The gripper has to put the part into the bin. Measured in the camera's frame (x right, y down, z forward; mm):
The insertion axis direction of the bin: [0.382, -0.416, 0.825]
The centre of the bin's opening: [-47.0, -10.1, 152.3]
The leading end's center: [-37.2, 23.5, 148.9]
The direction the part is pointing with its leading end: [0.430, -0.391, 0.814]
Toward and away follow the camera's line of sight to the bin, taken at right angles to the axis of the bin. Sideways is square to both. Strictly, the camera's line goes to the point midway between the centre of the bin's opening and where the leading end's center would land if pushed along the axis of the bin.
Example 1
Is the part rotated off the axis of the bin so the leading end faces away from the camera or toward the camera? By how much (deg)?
toward, 2 degrees
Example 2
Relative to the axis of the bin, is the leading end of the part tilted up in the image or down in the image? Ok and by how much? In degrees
down, 3 degrees
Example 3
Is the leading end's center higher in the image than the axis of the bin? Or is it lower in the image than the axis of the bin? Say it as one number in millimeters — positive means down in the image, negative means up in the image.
32.1
